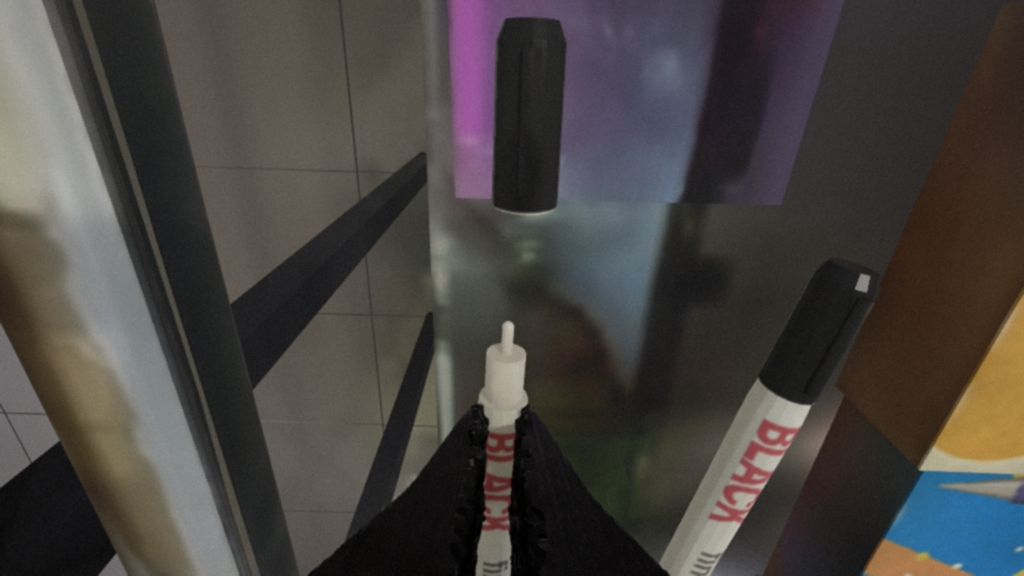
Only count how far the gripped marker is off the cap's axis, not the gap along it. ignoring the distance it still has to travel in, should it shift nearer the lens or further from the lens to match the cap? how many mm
nearer the lens, 1.8 mm

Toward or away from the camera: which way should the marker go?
Toward the camera

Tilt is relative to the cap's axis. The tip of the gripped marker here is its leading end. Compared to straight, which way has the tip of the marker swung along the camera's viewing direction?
Away from the camera

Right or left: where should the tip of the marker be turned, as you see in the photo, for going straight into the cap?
left

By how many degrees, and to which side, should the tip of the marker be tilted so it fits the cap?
1.8° to the left

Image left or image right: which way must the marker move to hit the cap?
Image right

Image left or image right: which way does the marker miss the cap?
Image left

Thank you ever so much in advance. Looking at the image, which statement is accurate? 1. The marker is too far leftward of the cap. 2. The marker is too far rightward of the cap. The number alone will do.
1
